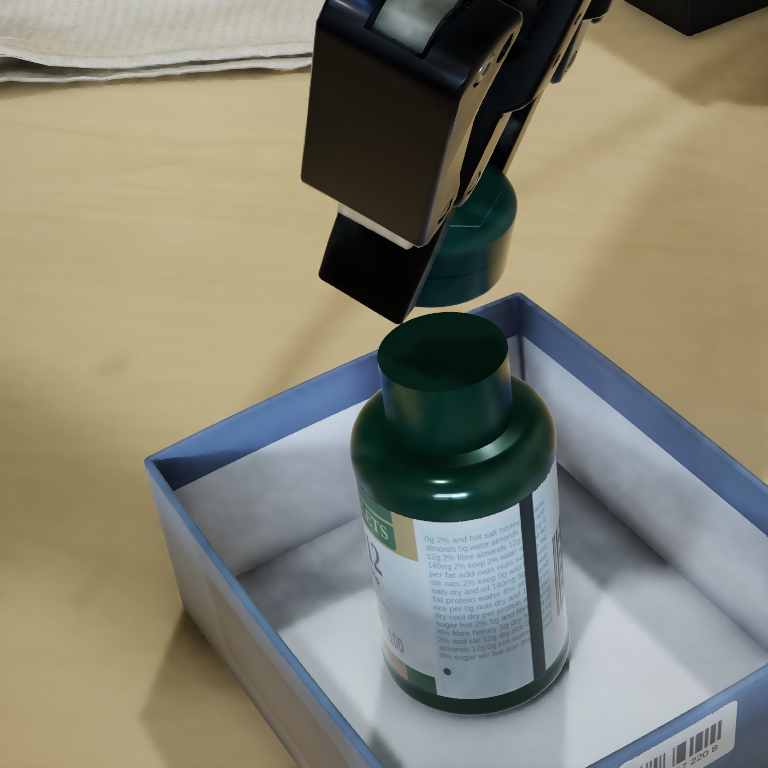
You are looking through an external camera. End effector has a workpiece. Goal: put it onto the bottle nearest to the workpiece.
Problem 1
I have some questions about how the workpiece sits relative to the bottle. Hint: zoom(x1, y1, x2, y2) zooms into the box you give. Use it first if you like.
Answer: zoom(250, 150, 600, 500)
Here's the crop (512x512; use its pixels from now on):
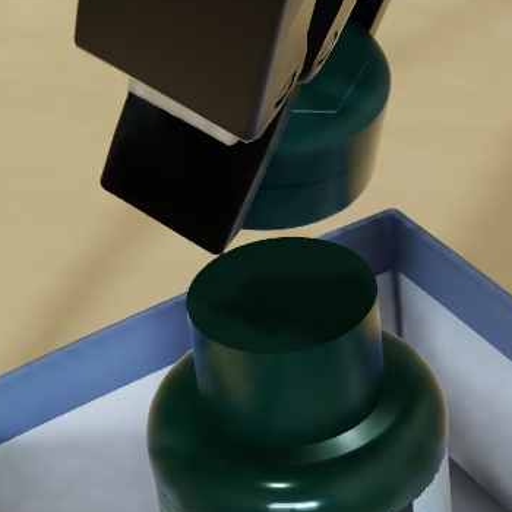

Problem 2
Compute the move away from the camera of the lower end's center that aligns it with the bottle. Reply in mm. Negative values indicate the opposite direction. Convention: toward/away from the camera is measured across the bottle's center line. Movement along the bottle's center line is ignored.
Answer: -3.4

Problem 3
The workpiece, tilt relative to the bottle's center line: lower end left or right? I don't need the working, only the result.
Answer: Left

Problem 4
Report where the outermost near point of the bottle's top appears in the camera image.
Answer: (288,353)

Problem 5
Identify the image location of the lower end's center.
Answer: (250,148)

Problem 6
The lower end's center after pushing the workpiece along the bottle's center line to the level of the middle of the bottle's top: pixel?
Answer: (266,282)

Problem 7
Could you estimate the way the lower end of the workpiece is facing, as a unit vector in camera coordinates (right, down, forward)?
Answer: [-0.08, 0.71, 0.70]

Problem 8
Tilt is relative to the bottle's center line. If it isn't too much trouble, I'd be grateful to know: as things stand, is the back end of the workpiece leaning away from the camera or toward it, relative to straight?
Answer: Toward

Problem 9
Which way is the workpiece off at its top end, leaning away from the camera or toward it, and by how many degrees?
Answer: Toward the camera, 7°

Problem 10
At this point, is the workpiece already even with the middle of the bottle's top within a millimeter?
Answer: No

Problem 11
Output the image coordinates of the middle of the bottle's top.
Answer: (281,293)

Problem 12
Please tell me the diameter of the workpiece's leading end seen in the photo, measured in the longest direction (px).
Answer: 254

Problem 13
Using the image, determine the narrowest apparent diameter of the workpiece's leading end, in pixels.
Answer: 162

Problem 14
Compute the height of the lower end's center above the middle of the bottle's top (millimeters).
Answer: 26.2

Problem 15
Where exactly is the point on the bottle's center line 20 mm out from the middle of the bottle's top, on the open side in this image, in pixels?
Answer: (269,191)
